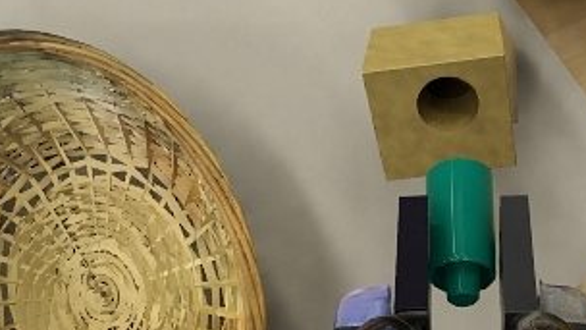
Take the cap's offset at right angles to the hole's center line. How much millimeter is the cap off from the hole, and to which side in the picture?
3 mm to the right
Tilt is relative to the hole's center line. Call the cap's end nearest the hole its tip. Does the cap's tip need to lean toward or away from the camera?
It needs to lean away from the camera.
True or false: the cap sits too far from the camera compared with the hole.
True
